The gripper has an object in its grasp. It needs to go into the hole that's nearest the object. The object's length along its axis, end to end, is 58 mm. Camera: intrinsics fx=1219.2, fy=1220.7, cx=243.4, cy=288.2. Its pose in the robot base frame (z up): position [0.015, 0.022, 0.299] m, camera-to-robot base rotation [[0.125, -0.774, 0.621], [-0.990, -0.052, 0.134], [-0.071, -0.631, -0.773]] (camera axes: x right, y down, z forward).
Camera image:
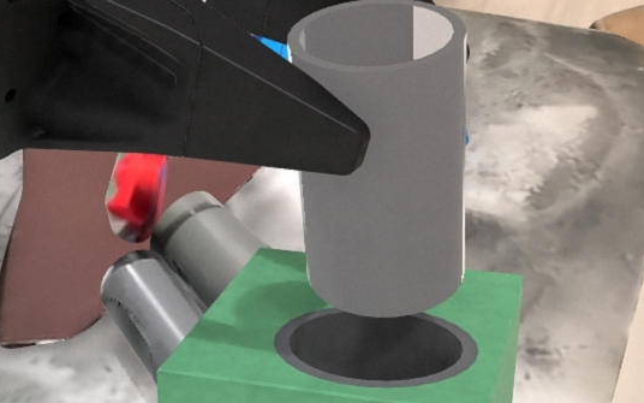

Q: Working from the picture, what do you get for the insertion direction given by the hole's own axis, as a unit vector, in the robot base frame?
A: [-0.47, 0.00, -0.88]

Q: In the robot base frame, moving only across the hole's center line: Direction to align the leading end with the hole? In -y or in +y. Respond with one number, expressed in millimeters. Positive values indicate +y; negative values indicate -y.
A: 1.5

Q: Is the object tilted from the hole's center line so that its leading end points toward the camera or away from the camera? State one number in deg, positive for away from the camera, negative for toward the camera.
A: 15

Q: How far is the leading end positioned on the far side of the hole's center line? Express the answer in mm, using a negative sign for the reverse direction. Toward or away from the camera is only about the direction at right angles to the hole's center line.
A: 1.2

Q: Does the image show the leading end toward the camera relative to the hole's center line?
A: No

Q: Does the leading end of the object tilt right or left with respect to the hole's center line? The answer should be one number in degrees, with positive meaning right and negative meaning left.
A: 4

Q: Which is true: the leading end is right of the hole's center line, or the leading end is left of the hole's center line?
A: Right

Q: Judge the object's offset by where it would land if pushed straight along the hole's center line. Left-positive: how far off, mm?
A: -1.5 mm

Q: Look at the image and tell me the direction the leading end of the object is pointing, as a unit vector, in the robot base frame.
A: [-0.23, -0.06, -0.97]

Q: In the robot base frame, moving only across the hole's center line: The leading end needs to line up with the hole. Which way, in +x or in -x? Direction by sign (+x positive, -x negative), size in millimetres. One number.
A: -1.1

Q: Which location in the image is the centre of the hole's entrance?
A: (375, 343)

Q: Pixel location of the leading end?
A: (385, 271)

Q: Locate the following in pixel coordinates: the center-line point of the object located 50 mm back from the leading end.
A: (377, 69)

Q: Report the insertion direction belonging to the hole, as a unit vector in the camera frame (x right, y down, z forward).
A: [0.00, 0.92, 0.39]

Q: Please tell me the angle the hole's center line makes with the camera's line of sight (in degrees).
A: 65°

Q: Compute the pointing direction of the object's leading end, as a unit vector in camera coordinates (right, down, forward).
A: [0.10, 0.79, 0.60]

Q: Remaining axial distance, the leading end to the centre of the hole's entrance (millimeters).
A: 17.2 mm

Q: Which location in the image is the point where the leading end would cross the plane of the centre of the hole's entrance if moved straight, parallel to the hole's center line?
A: (382, 341)
